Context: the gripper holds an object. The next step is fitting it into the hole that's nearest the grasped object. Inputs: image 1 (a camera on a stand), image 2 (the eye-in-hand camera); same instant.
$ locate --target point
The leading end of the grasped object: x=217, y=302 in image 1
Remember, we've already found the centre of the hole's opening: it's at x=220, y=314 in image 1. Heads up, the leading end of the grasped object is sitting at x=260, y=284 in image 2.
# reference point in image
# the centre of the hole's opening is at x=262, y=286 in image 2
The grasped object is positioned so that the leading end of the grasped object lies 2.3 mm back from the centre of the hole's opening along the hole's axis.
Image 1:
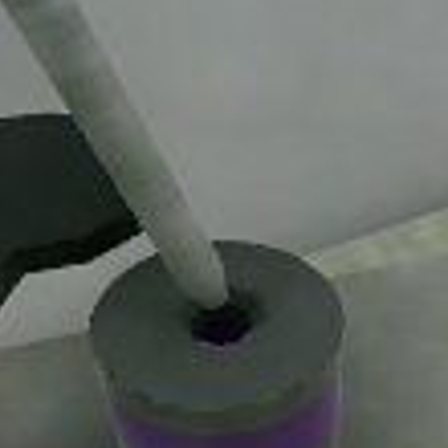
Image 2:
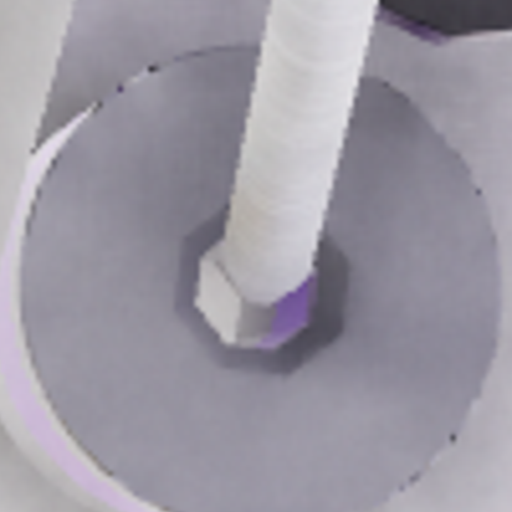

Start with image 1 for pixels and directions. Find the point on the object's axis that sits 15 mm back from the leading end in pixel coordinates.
x=148, y=186

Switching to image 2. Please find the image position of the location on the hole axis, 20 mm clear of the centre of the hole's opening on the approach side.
x=334, y=262

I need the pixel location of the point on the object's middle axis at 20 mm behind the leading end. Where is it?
x=295, y=128

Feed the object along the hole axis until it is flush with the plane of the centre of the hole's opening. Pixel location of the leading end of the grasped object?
x=253, y=286

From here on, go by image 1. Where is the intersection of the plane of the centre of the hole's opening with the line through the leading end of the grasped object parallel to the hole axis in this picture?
x=218, y=317

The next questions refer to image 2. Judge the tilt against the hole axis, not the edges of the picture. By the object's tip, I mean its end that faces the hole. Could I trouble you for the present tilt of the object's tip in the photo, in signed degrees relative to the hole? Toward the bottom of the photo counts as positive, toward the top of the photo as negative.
+20°

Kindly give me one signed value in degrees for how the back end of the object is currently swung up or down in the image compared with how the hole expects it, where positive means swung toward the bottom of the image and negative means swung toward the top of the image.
-20°
